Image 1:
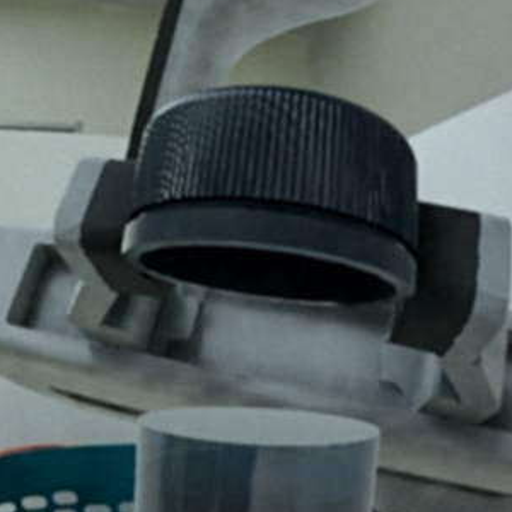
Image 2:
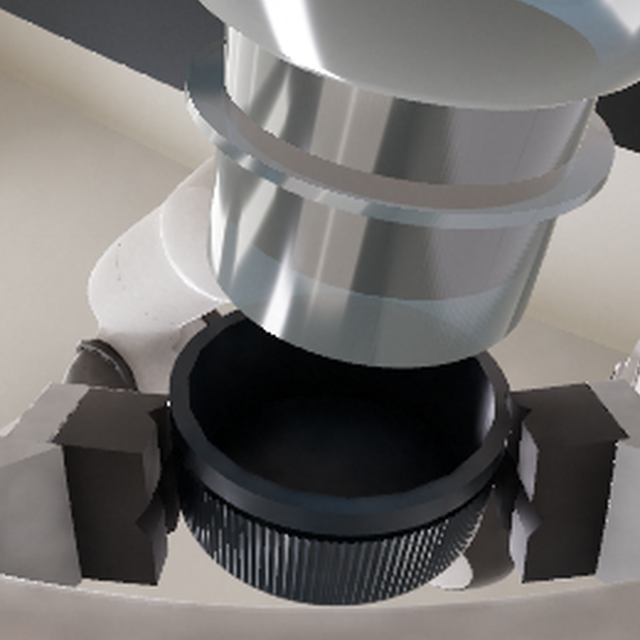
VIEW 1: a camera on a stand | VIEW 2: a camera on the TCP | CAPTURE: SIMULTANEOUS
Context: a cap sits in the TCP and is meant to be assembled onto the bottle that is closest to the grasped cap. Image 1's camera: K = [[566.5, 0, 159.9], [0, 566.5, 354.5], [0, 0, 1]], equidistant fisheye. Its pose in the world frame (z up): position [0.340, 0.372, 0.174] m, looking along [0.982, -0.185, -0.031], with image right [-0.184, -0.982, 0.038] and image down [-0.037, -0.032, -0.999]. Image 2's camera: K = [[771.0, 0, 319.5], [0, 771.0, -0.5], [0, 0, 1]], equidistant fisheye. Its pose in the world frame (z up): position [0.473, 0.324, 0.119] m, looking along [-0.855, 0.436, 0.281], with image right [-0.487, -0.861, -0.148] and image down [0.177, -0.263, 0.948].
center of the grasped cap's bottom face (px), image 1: (267, 279)
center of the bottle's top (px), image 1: (259, 422)
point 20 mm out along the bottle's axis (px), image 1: (265, 273)
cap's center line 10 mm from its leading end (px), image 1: (275, 208)
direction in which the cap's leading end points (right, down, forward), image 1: [-0.14, 0.99, -0.01]
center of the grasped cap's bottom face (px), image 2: (342, 385)
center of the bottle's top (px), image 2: (370, 255)
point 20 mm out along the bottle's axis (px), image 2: (338, 393)
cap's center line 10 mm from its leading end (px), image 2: (335, 445)
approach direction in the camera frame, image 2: [0.15, -0.95, -0.28]
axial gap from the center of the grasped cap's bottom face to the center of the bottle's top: 19.2 mm
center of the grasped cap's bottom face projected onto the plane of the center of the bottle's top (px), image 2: (373, 253)
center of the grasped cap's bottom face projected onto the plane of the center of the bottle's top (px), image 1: (261, 423)

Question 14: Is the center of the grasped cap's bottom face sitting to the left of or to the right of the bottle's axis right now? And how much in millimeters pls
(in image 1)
0.3 mm right

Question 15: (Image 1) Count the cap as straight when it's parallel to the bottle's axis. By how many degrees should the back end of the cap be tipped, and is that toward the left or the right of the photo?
5.3°, toward the left.

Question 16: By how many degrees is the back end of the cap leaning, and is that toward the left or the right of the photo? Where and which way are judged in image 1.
5.3°, toward the right.

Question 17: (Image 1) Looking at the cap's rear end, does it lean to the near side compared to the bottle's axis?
no

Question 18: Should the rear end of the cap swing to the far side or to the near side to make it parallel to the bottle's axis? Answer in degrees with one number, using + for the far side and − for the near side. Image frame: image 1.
-3.4

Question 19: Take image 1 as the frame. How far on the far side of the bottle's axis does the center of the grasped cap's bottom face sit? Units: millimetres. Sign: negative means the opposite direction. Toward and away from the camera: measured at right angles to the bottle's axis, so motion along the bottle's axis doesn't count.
-0.6
